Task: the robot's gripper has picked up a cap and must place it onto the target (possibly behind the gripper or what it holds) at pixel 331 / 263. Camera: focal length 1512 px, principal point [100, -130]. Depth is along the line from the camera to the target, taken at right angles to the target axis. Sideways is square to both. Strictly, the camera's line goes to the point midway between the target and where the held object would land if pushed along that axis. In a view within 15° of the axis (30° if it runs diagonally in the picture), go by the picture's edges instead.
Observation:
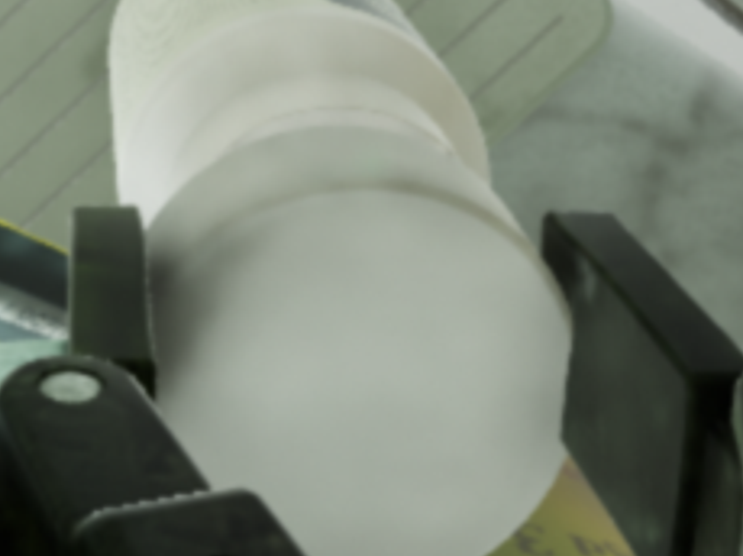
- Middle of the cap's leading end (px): [327, 324]
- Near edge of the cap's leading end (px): [257, 136]
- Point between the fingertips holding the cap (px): [332, 285]
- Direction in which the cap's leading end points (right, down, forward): [-0.03, -0.19, 0.98]
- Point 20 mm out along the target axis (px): [361, 340]
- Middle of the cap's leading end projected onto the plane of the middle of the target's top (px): [300, 246]
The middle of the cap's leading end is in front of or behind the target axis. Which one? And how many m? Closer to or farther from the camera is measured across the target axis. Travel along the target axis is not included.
In front, 0.0035 m
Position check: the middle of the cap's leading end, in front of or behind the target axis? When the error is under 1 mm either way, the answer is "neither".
In front
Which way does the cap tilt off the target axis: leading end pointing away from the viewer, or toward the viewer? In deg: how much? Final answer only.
Toward, 1 deg
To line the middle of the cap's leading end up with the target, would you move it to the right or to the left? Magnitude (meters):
Right, 0.0030 m
